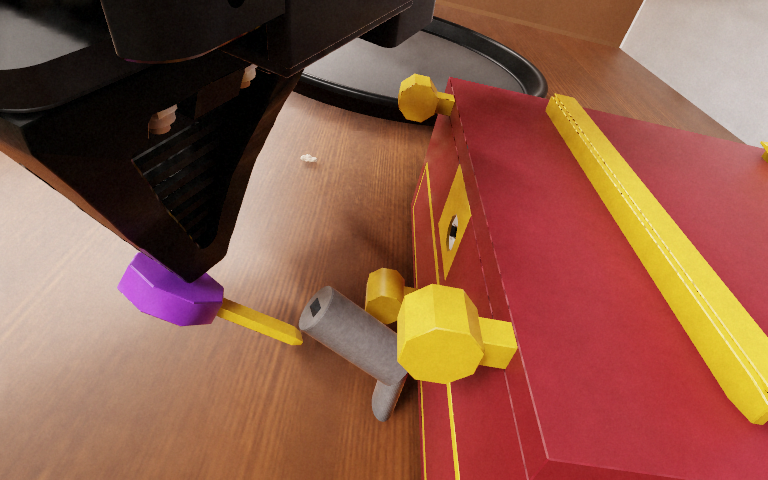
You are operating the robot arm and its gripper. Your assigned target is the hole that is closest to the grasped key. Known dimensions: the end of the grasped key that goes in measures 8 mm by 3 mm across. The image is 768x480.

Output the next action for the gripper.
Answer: Swing the grasped key's tail end 10° toward the top of the picture and 3° toward the viewer, pivoting on its leading end. Shift the grasped key 0.0107 m toward the top of the picture and 0.0067 m away from the viewer. Then guide it straight in.

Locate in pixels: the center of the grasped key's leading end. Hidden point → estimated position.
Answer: (301, 338)

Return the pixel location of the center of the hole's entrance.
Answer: (315, 307)

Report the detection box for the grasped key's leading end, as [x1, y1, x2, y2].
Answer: [298, 331, 304, 346]

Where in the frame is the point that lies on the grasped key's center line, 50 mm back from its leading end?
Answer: (140, 274)

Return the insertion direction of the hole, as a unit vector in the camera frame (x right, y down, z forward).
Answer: [0.72, 0.58, 0.38]

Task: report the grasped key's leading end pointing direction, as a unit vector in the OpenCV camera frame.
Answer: [0.82, 0.43, 0.38]

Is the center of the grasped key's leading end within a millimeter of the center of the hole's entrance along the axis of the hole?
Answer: yes

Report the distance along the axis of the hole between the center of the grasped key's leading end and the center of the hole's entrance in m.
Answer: 0.0005 m

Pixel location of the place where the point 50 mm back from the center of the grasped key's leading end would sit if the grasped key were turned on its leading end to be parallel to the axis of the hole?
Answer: (158, 247)

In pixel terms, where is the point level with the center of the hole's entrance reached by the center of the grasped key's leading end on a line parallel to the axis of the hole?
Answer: (302, 339)
